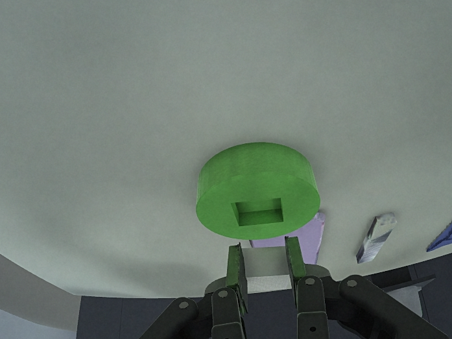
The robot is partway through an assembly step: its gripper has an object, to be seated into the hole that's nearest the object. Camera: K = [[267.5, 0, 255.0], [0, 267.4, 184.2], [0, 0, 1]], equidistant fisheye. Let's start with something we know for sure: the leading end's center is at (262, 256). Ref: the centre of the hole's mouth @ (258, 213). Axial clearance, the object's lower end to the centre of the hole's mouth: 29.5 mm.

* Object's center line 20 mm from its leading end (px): (265, 283)
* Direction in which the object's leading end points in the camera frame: [-0.08, -0.75, 0.65]
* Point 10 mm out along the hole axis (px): (260, 225)
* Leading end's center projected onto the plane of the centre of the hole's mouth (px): (259, 219)

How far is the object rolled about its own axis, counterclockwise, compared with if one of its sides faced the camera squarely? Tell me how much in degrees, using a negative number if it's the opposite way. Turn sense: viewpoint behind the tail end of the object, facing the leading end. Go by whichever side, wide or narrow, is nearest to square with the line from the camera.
-7.1

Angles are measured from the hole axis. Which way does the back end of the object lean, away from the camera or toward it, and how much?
Toward the camera, 3.5 degrees.

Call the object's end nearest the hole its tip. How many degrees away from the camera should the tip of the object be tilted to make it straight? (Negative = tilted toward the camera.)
-3.5°

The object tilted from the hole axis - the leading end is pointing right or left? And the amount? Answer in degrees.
Left, 0.8°

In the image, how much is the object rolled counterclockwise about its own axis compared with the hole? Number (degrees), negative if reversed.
-7.8

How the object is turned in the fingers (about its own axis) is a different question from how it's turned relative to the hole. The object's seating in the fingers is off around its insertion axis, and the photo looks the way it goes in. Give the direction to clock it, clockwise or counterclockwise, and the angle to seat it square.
counterclockwise, 9.6°

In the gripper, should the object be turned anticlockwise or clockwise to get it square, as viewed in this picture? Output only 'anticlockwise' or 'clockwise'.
anticlockwise

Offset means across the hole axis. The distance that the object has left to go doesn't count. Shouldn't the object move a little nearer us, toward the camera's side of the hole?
Yes

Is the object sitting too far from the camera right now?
Yes
